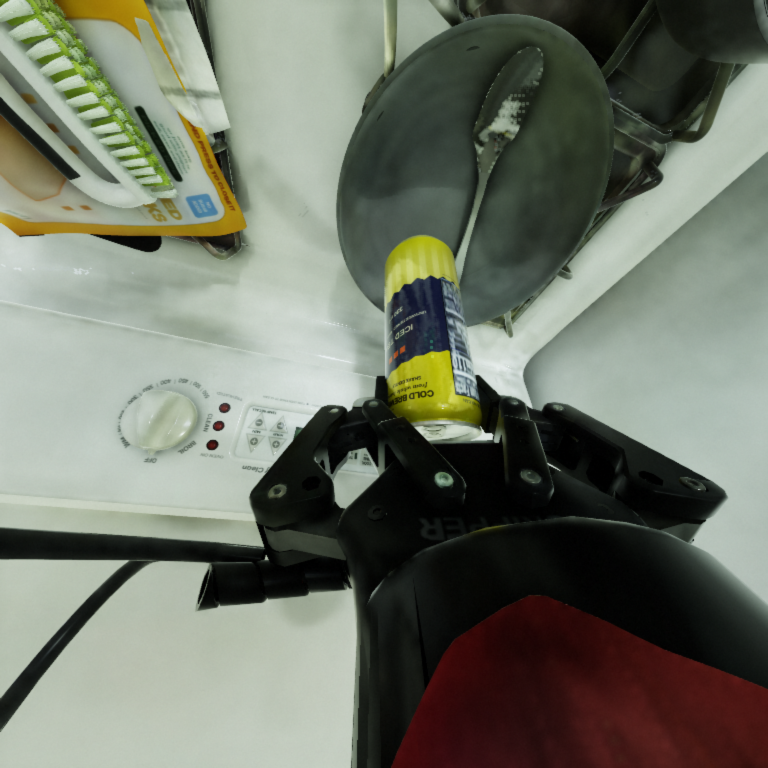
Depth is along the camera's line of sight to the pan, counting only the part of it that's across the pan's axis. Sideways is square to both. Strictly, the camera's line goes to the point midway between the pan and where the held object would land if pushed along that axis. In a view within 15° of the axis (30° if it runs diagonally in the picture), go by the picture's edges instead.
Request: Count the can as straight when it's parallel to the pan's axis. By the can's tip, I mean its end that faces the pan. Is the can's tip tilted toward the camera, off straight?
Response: Yes.
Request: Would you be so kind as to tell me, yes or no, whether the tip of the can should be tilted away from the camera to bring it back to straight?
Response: Yes
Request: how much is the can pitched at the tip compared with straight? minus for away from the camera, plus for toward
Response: +11°
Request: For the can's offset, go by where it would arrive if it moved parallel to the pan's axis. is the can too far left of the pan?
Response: yes
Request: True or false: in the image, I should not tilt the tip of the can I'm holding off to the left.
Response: False
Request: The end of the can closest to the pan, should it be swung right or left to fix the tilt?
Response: It should be swung left.
